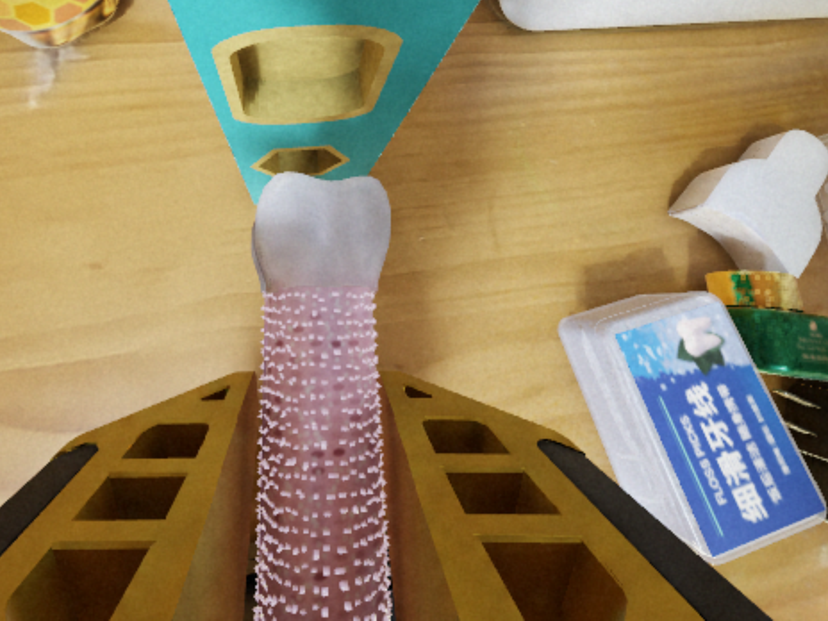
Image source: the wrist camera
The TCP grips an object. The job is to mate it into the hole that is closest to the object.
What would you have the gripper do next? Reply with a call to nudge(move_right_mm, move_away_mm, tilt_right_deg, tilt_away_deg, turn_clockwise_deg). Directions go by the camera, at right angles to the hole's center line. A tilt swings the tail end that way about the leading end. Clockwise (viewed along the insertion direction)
nudge(0.4, -5.9, 5, 1, -8)
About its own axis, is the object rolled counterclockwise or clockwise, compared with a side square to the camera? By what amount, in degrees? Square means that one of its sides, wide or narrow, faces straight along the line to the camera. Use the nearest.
clockwise, 11.7°
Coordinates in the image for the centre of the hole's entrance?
(305, 85)
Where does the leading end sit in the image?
(314, 192)
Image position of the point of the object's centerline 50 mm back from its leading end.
(317, 427)
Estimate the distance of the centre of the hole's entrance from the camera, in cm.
9.5 cm
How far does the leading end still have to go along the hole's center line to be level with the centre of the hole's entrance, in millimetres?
25.2 mm
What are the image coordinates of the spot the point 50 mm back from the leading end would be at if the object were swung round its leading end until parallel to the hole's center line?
(337, 424)
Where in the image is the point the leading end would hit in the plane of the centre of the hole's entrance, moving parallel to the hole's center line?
(305, 97)
